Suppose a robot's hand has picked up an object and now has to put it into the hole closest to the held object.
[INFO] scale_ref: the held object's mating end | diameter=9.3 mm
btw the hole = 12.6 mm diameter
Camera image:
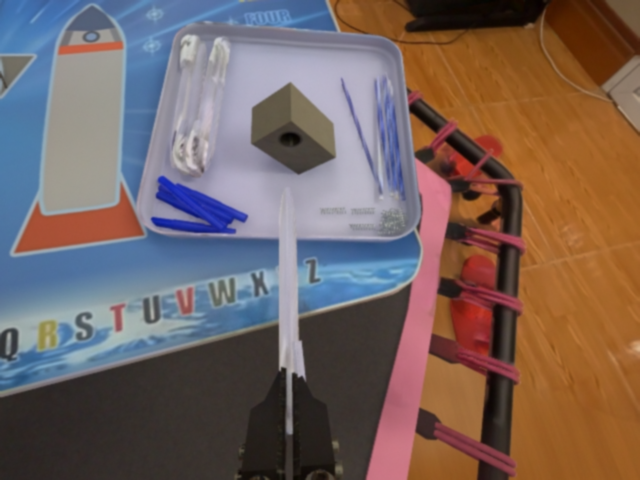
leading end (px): (287, 188)
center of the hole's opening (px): (290, 139)
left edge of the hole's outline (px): (280, 139)
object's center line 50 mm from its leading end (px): (288, 269)
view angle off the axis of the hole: 52°
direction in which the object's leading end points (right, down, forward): [-0.04, -0.94, 0.34]
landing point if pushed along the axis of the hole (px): (286, 143)
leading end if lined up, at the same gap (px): (291, 185)
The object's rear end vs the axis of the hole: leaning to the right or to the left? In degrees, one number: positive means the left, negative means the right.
0
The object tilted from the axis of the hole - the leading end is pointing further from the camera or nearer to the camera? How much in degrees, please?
nearer, 1°
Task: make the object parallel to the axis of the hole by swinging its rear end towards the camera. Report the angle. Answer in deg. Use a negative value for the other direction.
1
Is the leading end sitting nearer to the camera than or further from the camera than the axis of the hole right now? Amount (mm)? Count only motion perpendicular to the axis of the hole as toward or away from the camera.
further, 3.9 mm
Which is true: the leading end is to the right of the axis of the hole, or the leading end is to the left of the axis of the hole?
left
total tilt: 1°
